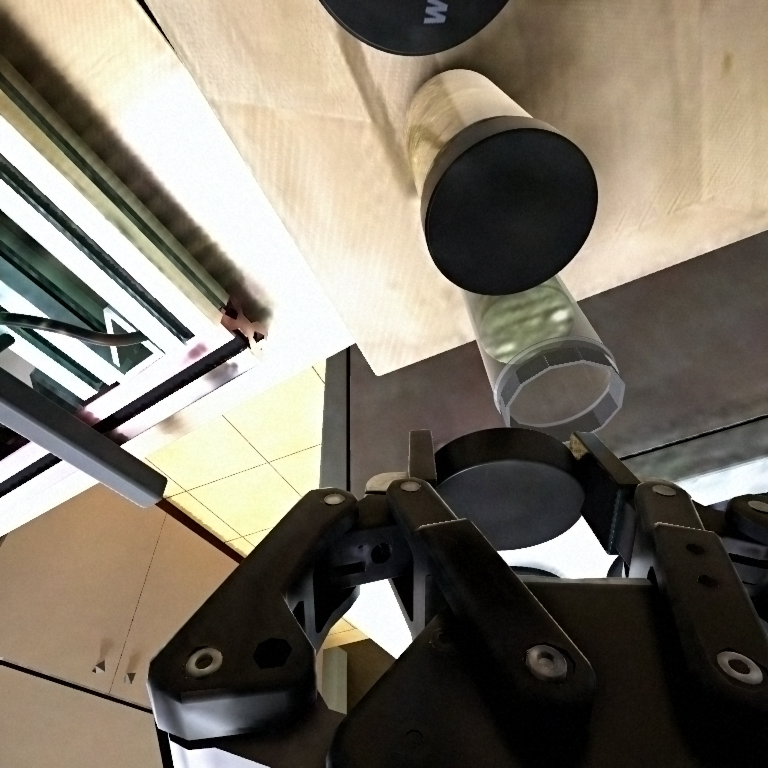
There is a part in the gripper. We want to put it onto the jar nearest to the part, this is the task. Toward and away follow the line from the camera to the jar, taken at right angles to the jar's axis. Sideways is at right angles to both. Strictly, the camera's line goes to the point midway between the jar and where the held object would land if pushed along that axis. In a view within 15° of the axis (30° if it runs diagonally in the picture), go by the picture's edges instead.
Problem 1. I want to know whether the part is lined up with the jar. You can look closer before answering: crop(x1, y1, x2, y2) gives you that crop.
crop(310, 270, 760, 720)
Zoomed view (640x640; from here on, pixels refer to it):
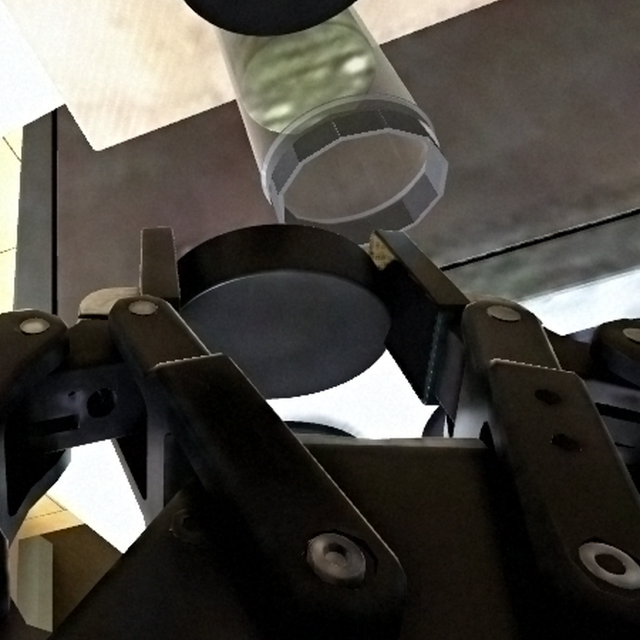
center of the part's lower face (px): (267, 296)
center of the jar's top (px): (361, 194)
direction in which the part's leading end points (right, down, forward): [0.04, -0.67, 0.74]
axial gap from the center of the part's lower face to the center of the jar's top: 27.0 mm
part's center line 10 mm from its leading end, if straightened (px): (278, 332)
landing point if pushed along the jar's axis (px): (244, 214)
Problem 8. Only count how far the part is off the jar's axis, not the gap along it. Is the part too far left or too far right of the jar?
left
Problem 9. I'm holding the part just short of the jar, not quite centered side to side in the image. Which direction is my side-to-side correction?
Rightward.
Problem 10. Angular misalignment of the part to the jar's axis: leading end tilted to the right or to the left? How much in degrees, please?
5° right
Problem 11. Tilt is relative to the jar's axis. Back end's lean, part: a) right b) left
b
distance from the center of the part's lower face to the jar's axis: 30.6 mm
